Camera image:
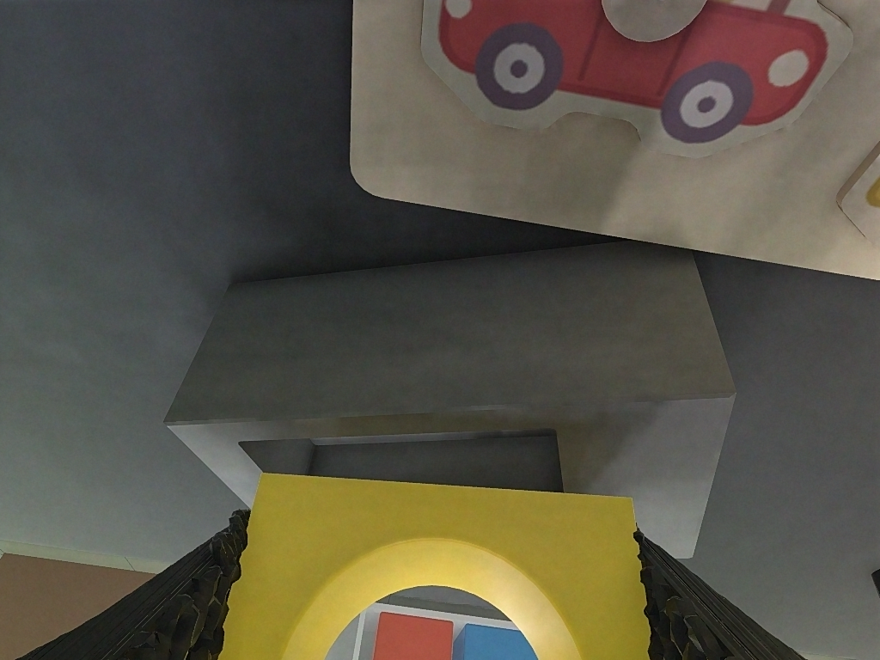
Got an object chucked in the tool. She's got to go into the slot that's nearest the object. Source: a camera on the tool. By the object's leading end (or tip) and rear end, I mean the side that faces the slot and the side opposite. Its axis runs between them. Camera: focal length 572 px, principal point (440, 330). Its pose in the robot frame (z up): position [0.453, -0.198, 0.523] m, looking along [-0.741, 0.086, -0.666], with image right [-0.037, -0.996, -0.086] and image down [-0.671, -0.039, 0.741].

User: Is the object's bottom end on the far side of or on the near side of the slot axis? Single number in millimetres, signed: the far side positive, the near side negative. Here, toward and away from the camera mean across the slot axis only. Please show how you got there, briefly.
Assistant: Leading end at (443, 514), slot at (406, 475)
Gap along the axis ≈ 9.5 mm
Pushed straight in, it lands at (447, 465)
Its miss has a component of 14.9 px to the near side
Scale that way ≈ 2.54 px/mm
Offset = 14.9 / 2.54 = 5.9 mm
Answer: -5.9

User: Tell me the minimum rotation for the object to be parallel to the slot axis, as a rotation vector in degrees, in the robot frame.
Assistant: [-1, 5, 0]

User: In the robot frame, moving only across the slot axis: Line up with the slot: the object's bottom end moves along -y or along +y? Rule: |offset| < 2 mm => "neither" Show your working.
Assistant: Move right ≈ -7.5 mm, along [-0.11, -0.99, 0.00]
Move to the far side ≈ 5.8 mm, along [-0.99, 0.11, 0.00]
y: -7.5 × -0.99 + 5.8 × 0.11 = 8.1 mm
Answer: +y

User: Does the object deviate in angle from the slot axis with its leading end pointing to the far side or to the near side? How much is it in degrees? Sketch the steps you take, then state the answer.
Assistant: If it were straight, the object would be seen about 66° from end-on
It's seen about 71° from end-on
Its rear end leans 71 - 66 = 5° to the far side, so its leading end points to the near side
Answer: 5 degrees to the near side

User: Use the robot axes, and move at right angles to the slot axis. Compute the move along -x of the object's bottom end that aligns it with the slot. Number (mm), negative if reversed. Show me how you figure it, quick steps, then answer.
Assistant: Move right ≈ -7.5 mm, along [-0.11, -0.99, 0.00]
Move to the far side ≈ 5.8 mm, along [-0.99, 0.11, 0.00]
x: -7.5 × -0.11 + 5.8 × -0.99 = -4.9 mm
Answer: 4.9

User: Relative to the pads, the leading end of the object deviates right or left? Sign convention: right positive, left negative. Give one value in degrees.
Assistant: 2

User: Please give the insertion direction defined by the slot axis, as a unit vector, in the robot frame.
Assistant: [0.00, 0.00, -1.00]

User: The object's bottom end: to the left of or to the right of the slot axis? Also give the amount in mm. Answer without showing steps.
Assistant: 7.5 mm right

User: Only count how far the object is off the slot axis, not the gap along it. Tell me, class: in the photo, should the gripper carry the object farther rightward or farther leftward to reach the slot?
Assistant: It should carry it farther leftward.

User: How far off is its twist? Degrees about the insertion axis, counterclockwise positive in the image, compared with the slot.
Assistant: -14

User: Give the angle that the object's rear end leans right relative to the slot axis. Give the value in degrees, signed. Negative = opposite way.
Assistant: 2

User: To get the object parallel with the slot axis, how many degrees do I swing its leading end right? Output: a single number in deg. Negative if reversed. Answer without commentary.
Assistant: 2

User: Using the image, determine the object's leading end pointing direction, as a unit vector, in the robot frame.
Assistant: [0.09, 0.02, -1.00]
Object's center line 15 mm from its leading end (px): (437, 607)
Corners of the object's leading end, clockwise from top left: (259, 470), (633, 495), (591, 549), (294, 529)
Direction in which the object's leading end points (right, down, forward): [0.06, -0.80, 0.60]
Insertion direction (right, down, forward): [0.09, -0.74, 0.67]
